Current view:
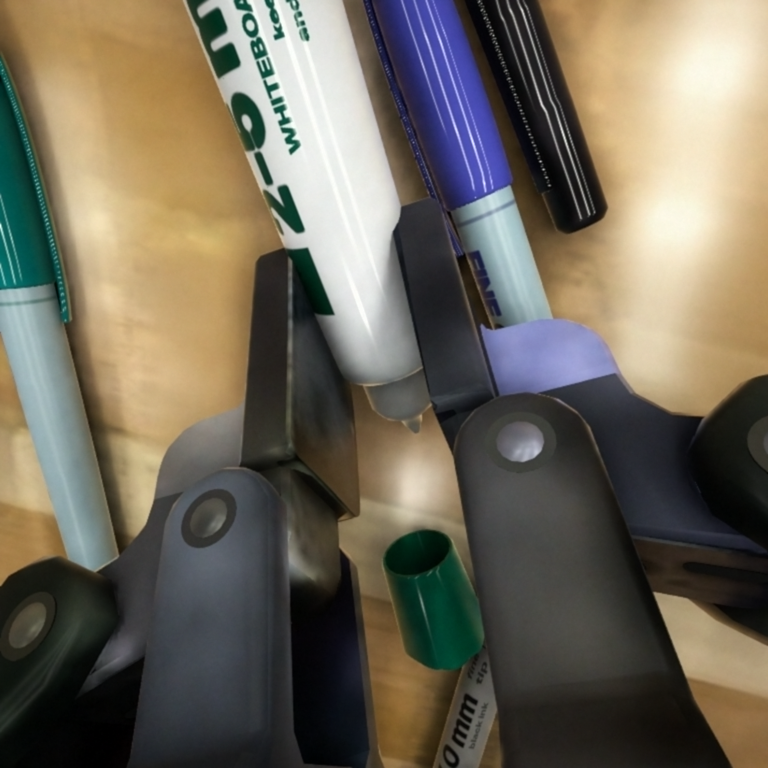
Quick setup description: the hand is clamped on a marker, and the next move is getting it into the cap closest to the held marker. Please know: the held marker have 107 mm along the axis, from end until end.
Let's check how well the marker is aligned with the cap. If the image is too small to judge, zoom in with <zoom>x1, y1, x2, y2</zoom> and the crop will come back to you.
<zoom>170, 260, 630, 720</zoom>
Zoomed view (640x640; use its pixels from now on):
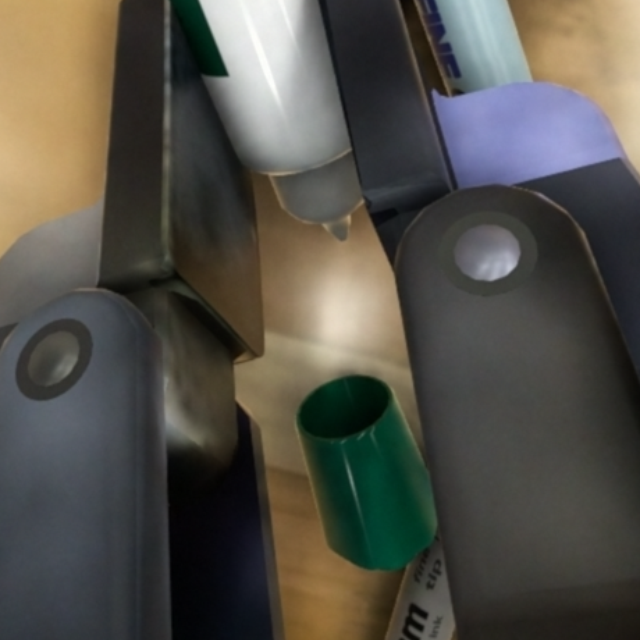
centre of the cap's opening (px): [343, 406]
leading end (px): [343, 238]
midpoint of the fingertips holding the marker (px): [273, 22]
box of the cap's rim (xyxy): [299, 377, 389, 439]
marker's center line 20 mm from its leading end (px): [296, 104]
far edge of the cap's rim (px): [337, 380]
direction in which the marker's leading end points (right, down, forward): [0.30, 0.82, 0.48]
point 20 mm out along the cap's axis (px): [306, 291]
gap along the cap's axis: 29.0 mm
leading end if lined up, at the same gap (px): [287, 236]
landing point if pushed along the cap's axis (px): [398, 419]
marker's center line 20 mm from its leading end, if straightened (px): [298, 93]

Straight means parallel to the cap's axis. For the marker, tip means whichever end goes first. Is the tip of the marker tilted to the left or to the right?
The tip is tilted to the right.

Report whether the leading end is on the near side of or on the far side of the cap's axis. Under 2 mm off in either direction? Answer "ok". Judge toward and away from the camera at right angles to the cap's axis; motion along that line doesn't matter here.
near side

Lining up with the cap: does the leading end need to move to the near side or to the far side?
far side

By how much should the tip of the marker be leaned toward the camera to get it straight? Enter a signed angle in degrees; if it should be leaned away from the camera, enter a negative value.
12°

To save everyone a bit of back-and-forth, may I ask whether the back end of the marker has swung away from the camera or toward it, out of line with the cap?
Toward
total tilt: 12 deg
